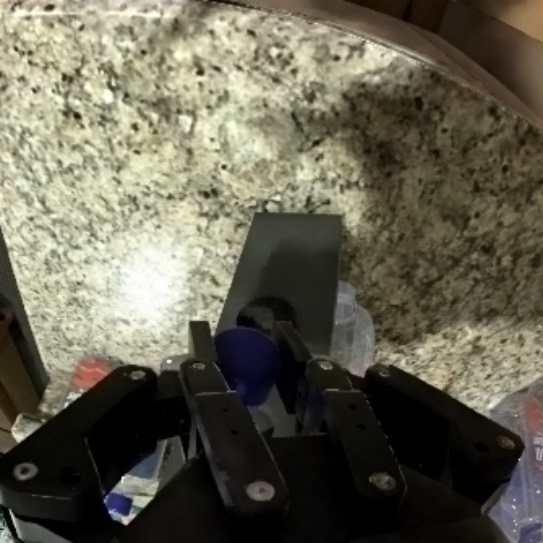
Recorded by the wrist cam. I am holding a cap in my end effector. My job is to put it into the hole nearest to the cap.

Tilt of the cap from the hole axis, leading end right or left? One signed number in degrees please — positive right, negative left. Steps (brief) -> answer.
Leading end at (237, 382)
20 mm back along its center line: (245, 351)
If it were straight, that would be at (229, 355)
The difference has a component of 16.5 px right
At about 2.64 px/mm, that's 16.5 / 2.64 = 6.2 mm
Its tail end leans asin(6.2 / 20) = 18° that way, so its leading end points left
Final answer: -18

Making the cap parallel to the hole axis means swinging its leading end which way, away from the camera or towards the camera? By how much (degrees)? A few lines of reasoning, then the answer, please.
Leading end at (237, 382)
20 mm back along its center line: (245, 351)
If it were straight, that would be at (229, 355)
The difference has a component of 1.2 px away from the camera
At about 2.12 px/mm, that's 1.2 / 2.12 = 0.6 mm
Its tail end leans asin(0.6 / 20) = 2° that way, so its leading end points towards the camera
Final answer: away, 2 degrees

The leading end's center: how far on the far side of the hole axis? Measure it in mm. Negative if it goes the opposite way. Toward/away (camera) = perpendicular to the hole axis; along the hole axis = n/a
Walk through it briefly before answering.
Leading end at (237, 382), hole at (237, 425)
Gap along the axis ≈ 31.1 mm
Pushed straight in, it lands at (245, 416)
Its miss has a component of 6.5 px away from the camera
Scale that way ≈ 1.85 px/mm
Offset = 6.5 / 1.85 = 3.5 mm
Final answer: 3.5

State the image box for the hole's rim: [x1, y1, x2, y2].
[201, 394, 274, 459]

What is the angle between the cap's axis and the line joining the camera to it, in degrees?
39 degrees

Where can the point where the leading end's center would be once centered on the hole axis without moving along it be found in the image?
(227, 393)
